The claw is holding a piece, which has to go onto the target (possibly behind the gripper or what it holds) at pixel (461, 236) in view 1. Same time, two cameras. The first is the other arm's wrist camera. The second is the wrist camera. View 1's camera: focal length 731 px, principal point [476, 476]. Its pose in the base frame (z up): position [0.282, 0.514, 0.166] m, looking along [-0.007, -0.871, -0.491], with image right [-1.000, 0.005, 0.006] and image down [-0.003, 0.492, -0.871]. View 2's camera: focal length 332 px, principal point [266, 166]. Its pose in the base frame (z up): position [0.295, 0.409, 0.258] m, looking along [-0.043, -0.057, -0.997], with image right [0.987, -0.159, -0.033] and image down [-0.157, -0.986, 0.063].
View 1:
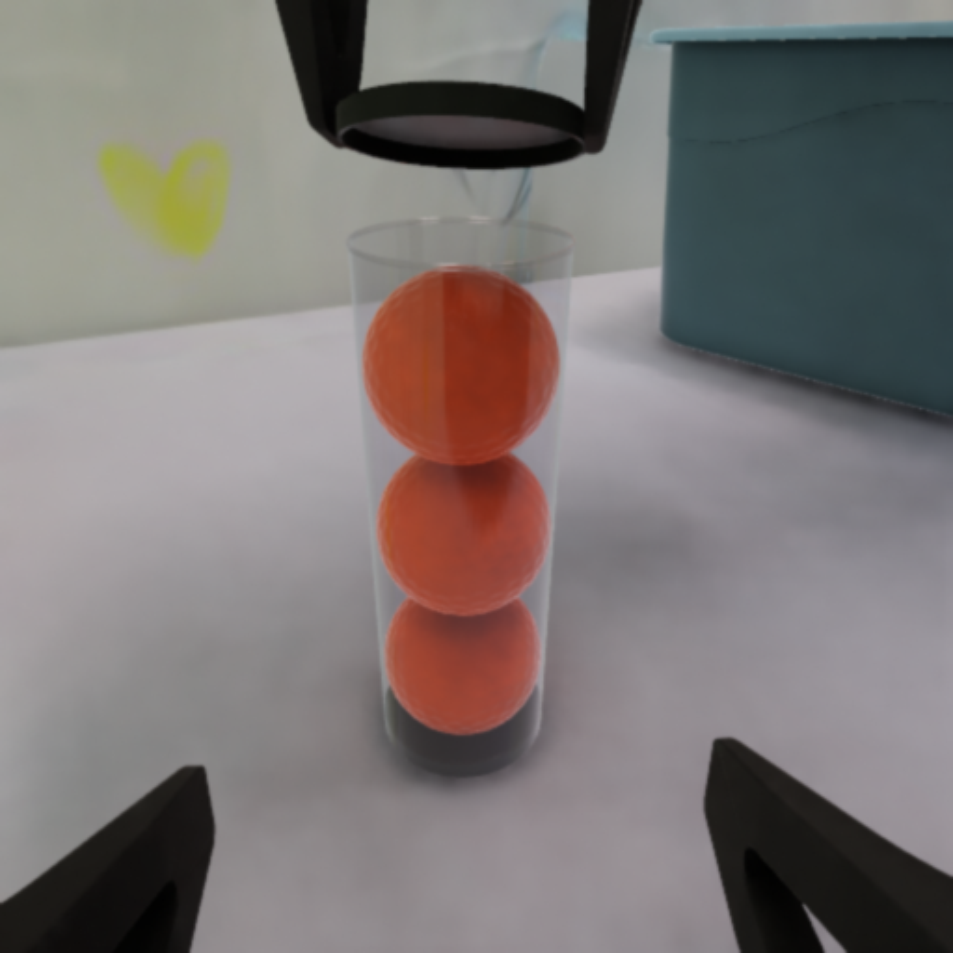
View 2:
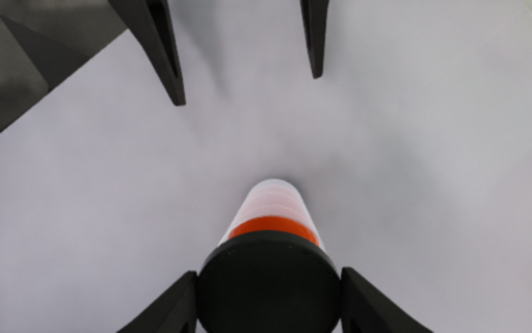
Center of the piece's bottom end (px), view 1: [462, 146]
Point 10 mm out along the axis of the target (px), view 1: [460, 184]
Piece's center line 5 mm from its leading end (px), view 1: [463, 118]
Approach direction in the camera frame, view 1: [-0.01, 0.87, 0.49]
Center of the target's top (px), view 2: [270, 274]
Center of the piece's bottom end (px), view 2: [268, 293]
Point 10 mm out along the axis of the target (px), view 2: [270, 285]
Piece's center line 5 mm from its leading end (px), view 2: [268, 304]
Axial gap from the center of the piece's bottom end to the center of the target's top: 16.7 mm
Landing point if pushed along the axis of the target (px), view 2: [269, 273]
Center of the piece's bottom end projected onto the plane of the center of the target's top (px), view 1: [463, 237]

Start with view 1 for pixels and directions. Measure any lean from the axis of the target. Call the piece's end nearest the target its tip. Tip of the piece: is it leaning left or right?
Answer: Left.

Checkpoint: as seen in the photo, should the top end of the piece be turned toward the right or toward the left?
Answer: left

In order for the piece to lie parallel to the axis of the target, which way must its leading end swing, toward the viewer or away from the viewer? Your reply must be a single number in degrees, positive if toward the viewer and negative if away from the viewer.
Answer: -16
